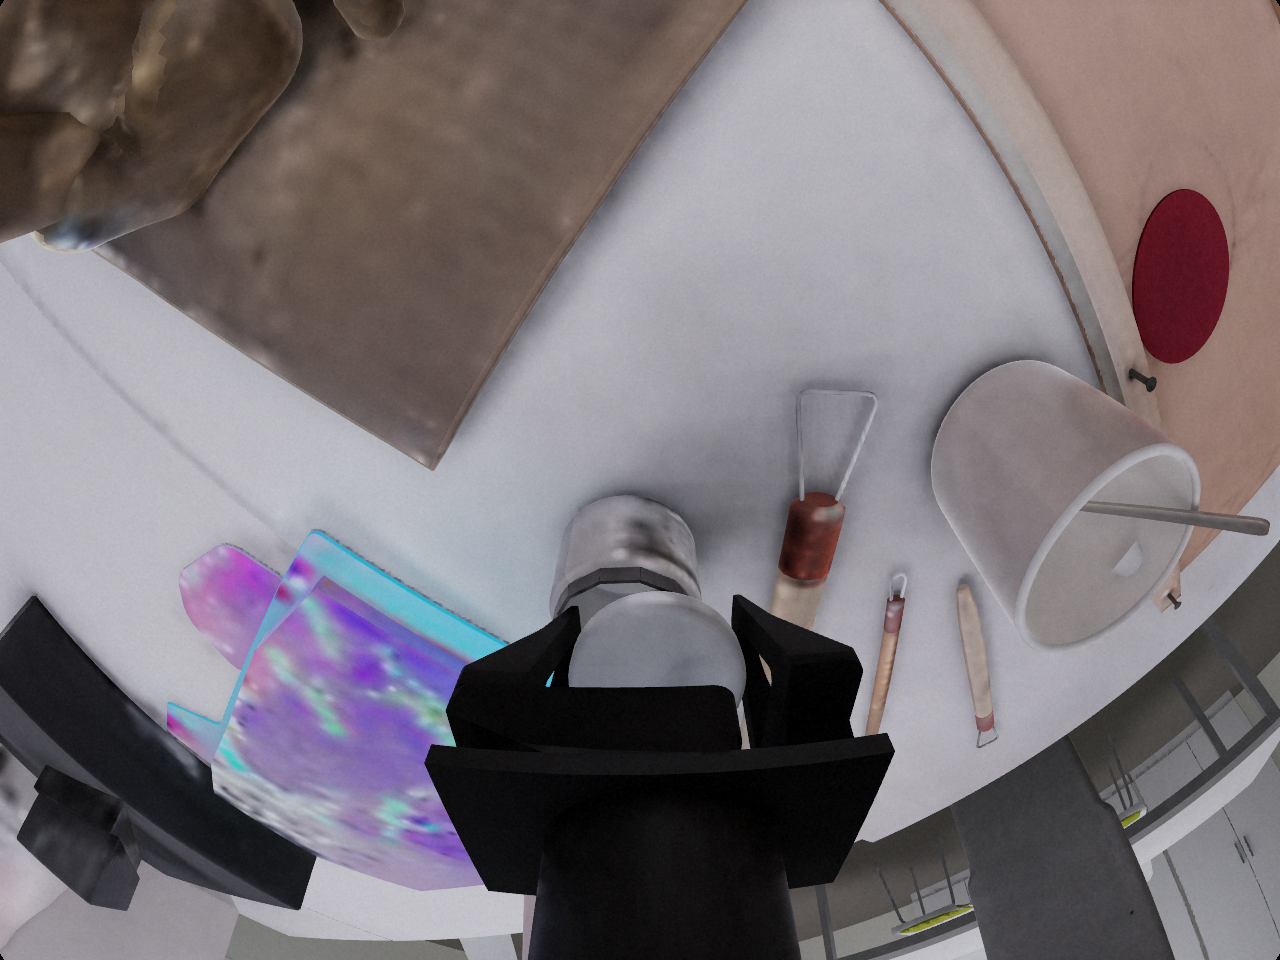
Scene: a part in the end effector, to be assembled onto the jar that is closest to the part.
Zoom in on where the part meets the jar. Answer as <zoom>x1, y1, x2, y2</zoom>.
<zoom>420, 480, 820, 880</zoom>
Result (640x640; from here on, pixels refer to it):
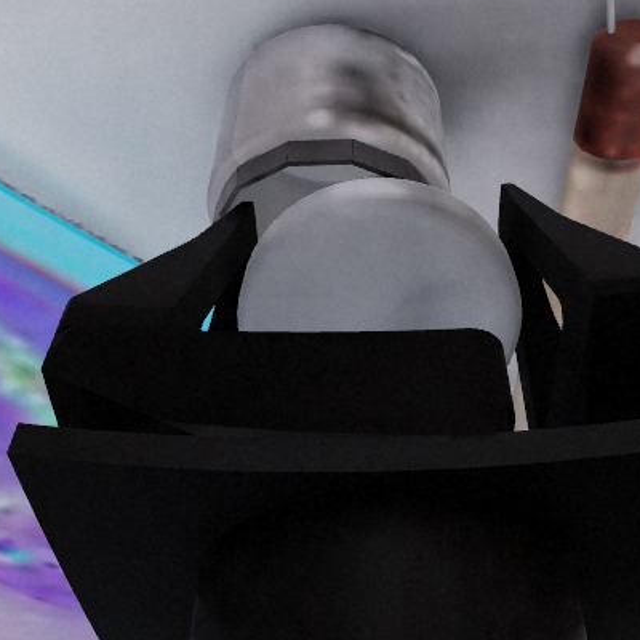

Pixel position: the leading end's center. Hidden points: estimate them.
(379, 303)

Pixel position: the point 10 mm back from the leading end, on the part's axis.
(380, 326)

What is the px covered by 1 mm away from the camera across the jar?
2.9

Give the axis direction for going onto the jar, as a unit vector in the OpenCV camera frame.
[0.00, -0.52, 0.86]

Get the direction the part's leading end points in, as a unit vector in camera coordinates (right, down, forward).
[0.01, -0.16, 0.99]

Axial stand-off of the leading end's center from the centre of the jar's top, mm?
17 mm

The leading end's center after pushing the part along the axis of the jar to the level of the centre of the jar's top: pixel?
(377, 248)

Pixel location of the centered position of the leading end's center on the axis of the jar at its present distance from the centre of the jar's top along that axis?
(326, 299)

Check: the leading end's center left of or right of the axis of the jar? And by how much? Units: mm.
right, 12 mm

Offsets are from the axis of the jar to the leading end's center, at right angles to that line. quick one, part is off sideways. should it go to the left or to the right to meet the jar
to the left

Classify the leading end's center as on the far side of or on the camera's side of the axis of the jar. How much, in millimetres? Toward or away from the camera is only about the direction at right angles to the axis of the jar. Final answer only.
far side, 1 mm

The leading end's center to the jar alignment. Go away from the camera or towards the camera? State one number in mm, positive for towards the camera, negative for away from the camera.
1

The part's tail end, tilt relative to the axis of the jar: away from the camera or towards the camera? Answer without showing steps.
towards

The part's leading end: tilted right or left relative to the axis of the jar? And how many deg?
right, 1°

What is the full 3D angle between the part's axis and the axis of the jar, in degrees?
22°
